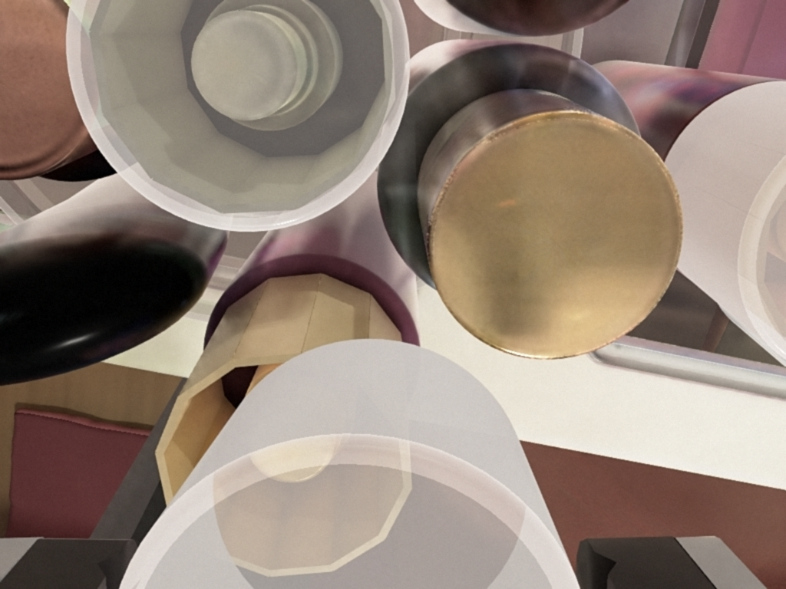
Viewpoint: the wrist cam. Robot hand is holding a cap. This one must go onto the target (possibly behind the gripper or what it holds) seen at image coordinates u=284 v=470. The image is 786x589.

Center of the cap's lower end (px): (370,492)
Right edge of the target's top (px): (411,486)
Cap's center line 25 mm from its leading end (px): (364,571)
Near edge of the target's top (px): (297,353)
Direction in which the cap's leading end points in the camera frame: [0.00, -0.14, 0.99]
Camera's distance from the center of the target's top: 13.7 cm
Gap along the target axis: 9.7 mm
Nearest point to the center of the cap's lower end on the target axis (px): (277,504)
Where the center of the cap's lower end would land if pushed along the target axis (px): (371,459)
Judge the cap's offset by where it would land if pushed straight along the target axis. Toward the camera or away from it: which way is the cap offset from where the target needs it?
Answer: Toward
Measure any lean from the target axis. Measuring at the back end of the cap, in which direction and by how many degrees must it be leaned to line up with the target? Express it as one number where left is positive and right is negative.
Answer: -2°
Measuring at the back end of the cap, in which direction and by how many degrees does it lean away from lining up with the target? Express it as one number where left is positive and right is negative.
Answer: +2°
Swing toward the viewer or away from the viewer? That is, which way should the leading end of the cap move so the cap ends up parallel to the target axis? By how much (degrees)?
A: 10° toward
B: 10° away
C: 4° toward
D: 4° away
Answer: A
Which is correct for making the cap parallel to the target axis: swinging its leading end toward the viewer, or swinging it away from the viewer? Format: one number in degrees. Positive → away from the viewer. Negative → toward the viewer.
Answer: -10
